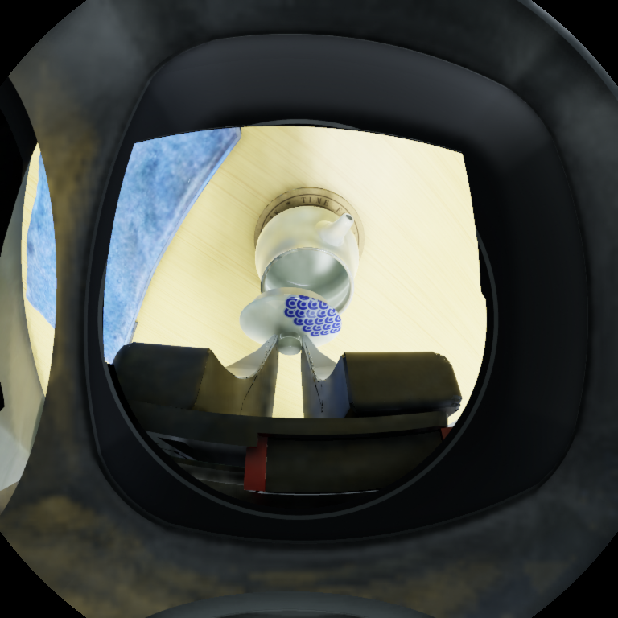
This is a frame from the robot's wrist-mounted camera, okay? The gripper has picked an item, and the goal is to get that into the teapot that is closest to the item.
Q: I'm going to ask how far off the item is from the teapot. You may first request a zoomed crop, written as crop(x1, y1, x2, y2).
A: crop(210, 210, 400, 400)
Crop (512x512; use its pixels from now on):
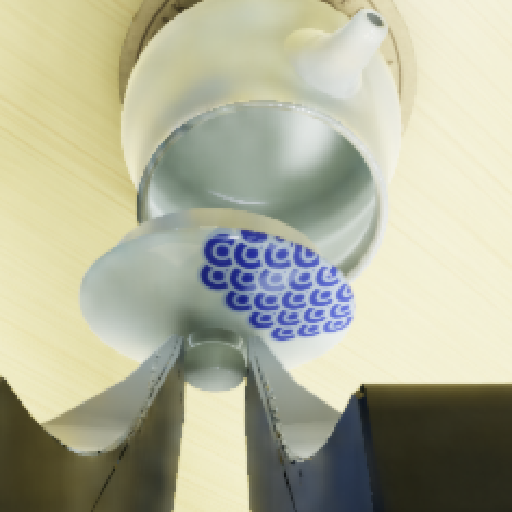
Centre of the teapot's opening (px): [262, 218]
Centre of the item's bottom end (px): [218, 274]
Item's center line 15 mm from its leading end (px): [215, 329]
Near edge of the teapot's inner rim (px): [268, 108]
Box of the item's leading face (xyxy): [111, 204, 326, 328]
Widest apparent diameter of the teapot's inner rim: 236 px
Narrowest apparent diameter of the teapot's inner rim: 200 px
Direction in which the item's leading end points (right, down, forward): [0.00, -0.82, 0.58]
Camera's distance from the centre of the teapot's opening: 17.3 cm
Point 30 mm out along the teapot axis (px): [263, 296]
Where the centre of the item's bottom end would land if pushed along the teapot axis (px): [220, 246]
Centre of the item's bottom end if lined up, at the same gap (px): [262, 246]
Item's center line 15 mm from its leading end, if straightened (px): [215, 315]
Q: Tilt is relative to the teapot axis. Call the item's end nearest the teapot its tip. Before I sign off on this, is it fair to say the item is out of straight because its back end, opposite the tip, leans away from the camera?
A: Yes
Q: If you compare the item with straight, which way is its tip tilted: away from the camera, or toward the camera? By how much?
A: Toward the camera, 18 degrees
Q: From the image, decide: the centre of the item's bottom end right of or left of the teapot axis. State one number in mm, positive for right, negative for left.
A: -10.2
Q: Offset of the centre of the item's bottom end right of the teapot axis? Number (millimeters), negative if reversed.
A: -10.2
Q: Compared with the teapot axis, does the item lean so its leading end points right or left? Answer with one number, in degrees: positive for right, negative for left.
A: 0
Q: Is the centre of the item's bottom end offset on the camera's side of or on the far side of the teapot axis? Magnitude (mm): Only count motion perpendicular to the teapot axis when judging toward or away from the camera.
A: Far side, 8.5 mm
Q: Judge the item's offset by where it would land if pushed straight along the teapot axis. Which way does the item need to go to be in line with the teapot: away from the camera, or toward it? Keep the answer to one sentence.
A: It needs to go toward the camera.
